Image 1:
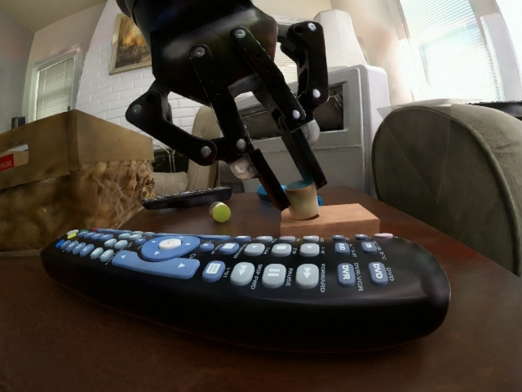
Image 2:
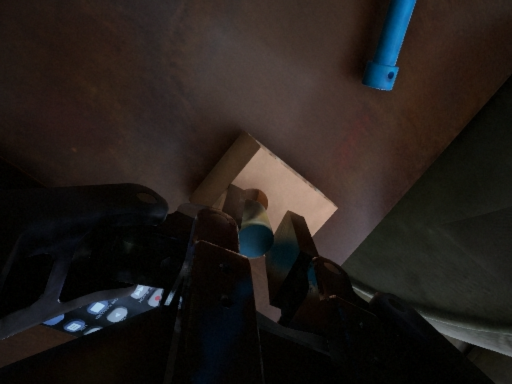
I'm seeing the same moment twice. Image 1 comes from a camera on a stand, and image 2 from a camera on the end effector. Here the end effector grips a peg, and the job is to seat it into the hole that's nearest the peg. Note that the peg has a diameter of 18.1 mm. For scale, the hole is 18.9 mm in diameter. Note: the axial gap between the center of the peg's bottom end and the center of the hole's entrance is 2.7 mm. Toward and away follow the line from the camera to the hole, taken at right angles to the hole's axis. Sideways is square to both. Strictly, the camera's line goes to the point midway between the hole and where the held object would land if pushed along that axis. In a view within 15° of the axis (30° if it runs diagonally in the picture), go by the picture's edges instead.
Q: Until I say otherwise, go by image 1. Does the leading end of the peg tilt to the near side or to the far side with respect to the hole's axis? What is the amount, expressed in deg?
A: Far side, 9°
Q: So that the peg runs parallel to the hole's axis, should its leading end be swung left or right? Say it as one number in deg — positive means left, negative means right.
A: 8
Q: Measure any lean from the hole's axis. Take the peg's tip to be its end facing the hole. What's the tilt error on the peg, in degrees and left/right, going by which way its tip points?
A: 8° right
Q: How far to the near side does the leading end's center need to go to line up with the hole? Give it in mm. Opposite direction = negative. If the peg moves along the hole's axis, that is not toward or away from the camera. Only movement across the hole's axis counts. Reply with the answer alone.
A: -3.3
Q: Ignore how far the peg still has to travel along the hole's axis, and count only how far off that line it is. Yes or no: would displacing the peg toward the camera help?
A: No
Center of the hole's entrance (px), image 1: [304, 216]
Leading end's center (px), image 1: [304, 213]
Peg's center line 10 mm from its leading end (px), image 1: [301, 198]
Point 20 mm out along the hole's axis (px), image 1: [303, 184]
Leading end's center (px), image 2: [245, 215]
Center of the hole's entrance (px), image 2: [248, 207]
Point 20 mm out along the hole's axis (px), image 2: [265, 232]
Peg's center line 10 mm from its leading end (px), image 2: [249, 229]
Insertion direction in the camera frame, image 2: [-0.36, -0.47, 0.81]
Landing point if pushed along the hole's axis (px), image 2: [243, 212]
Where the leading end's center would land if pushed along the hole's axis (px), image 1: [305, 217]
